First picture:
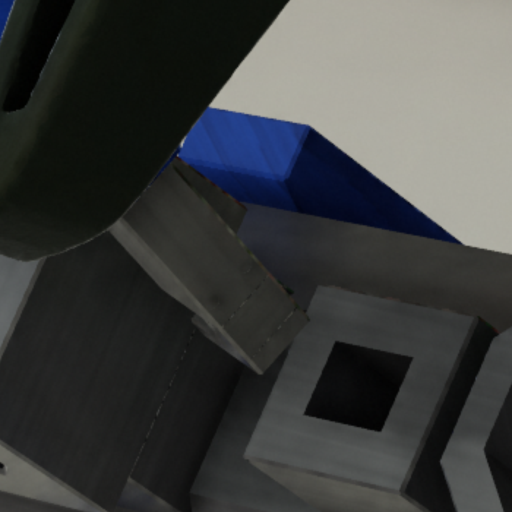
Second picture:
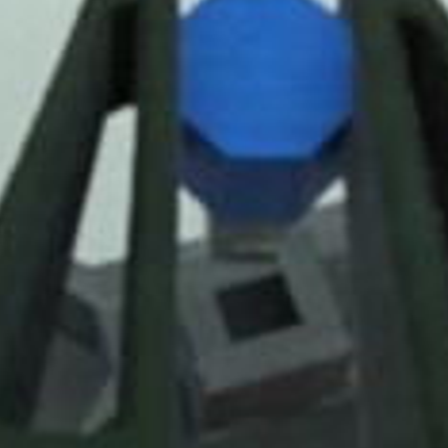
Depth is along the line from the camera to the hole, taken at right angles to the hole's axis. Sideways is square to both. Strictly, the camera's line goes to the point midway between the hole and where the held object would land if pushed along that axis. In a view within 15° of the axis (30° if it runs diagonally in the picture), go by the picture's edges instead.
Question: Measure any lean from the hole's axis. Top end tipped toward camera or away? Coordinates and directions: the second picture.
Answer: toward

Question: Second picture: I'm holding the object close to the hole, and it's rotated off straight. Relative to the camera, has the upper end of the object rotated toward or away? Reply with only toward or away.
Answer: toward

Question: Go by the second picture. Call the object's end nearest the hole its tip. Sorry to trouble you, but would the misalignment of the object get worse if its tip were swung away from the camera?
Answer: Yes

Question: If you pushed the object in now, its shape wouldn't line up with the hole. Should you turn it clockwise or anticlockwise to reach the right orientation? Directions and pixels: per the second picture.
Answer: Turn it anticlockwise.

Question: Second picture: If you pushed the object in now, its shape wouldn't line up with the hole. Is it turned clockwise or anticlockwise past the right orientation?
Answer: It's turned clockwise past it.

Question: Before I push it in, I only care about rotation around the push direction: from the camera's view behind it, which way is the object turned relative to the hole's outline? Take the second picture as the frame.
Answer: Clockwise

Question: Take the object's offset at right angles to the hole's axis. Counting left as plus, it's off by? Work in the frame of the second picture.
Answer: 2.7 mm
